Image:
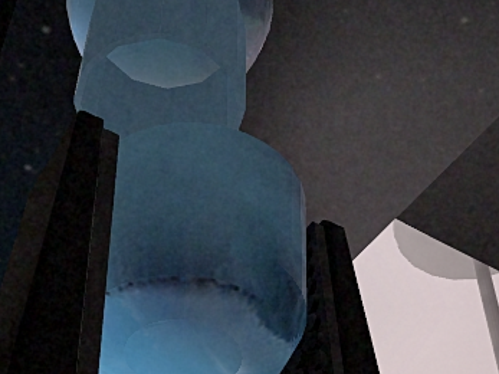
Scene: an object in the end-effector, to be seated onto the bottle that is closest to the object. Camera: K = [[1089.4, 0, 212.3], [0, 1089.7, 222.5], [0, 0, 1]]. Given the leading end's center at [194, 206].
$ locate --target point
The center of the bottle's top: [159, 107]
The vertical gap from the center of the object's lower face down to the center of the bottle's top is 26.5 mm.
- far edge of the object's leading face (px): [187, 279]
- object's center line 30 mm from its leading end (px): [184, 343]
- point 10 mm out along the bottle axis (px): [156, 138]
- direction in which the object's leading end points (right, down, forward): [0.04, -0.72, 0.69]
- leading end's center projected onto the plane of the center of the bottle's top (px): [199, 118]
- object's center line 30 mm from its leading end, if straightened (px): [188, 332]

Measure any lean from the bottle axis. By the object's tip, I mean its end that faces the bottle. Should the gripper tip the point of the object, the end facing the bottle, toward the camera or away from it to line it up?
Away from it

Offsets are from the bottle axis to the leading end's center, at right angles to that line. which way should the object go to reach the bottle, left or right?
left

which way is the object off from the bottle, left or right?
right

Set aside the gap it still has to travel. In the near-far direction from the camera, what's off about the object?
It's too far from the camera.

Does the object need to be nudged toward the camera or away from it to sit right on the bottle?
Toward it
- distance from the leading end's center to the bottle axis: 8.0 mm
